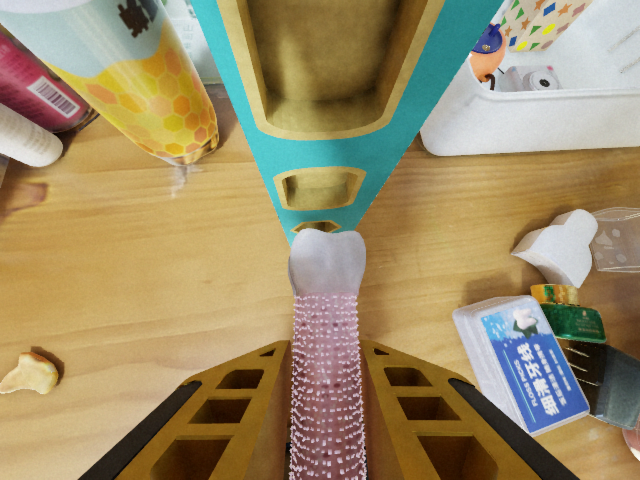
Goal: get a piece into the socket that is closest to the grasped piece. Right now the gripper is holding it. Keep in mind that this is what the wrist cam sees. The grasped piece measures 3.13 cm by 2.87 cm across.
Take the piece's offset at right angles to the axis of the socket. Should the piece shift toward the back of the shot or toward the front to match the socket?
Toward the back

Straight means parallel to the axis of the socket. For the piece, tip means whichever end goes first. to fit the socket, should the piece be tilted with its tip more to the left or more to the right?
left

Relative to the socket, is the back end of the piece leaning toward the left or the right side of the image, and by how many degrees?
Toward the left side, 4.7 degrees

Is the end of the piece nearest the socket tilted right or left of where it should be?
right
